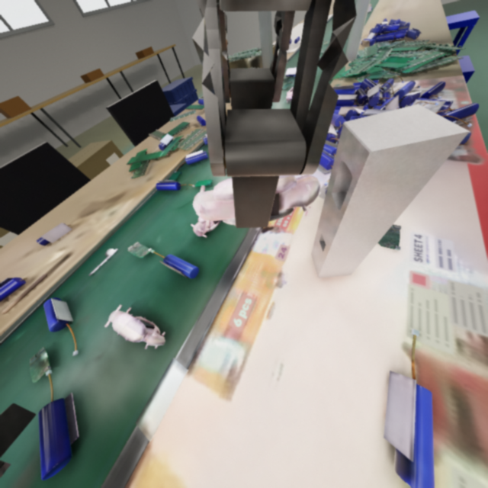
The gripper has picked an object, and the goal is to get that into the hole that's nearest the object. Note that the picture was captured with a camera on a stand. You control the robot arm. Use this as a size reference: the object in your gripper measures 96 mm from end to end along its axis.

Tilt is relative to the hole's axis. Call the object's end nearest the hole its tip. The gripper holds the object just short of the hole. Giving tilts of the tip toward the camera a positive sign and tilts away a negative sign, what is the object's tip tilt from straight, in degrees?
-2°
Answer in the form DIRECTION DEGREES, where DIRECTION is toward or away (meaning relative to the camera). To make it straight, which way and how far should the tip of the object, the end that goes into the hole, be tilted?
toward 2
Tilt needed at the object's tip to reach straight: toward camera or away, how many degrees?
Toward, 2°
